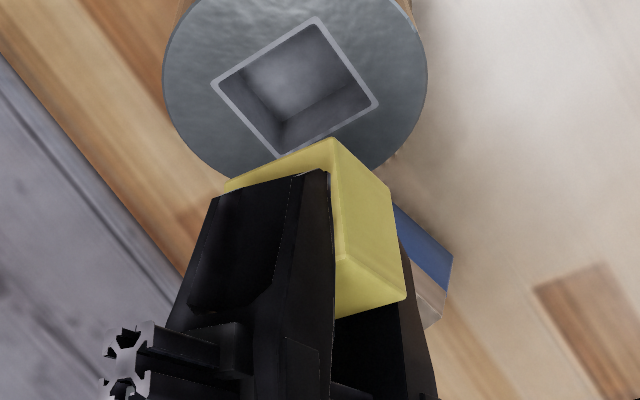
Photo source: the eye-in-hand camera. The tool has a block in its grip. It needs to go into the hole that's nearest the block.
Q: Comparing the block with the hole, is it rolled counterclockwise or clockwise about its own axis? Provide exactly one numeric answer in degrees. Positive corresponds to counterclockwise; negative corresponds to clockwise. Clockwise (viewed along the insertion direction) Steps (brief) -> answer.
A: Across its leading end, its midline runs from (257, 204) to (364, 162)
Matched to the hole, that would run from (258, 204) to (363, 162)
So it's rolled about 0°
Answer: 0

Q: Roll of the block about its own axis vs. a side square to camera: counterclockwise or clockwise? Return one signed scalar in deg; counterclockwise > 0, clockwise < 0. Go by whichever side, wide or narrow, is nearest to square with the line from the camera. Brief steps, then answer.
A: Across its leading end, its midline runs from (257, 204) to (364, 162)
Square to the camera, that would run from (246, 189) to (371, 178)
So it's rolled about 30° counterclockwise
Answer: +30

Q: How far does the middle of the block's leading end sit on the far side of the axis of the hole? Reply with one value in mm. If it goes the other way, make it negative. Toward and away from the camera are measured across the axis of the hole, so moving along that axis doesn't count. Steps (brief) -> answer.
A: Leading end at (308, 184), hole at (296, 94)
Gap along the axis ≈ 37.4 mm
Pushed straight in, it lands at (303, 96)
Its miss has a component of 2.6 px to the far side
Scale that way ≈ 3.09 px/mm
Offset = 2.6 / 3.09 = 0.8 mm
Answer: +0.8

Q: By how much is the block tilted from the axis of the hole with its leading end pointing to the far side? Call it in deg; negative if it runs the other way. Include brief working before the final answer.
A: Leading end at (308, 184)
10 mm back along its center line: (312, 221)
If it were straight, that would be at (310, 213)
The difference has a component of 9.8 px to the far side
At about 3.25 px/mm, that's 9.8 / 3.25 = 3.0 mm
Its rear end leans asin(3.0 / 10) = 17° that way, so its leading end points to the near side
Answer: -17

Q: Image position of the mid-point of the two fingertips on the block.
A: (320, 215)

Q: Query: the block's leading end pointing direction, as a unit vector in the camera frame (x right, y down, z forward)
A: [-0.08, -0.86, 0.51]

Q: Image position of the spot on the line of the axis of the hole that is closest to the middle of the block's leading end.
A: (299, 181)
